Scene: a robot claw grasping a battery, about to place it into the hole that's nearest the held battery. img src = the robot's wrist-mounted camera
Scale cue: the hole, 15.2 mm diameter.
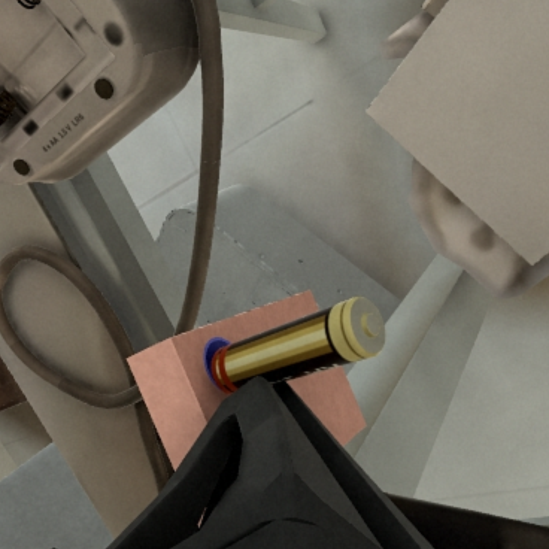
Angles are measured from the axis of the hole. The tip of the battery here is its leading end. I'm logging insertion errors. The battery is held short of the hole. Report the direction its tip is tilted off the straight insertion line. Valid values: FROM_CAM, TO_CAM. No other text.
FROM_CAM
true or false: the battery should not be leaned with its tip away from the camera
true
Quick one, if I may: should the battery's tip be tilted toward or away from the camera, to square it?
Toward
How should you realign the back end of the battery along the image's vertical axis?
Tilt it up
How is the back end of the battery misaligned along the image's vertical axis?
Tilted down
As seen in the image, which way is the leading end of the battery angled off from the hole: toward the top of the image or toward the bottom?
top
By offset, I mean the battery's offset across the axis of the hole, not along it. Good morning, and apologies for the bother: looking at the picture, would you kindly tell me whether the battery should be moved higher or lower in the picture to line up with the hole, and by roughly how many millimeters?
Higher, by 2.2 mm
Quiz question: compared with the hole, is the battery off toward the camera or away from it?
Toward it
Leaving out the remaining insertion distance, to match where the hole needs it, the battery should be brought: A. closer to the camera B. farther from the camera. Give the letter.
B
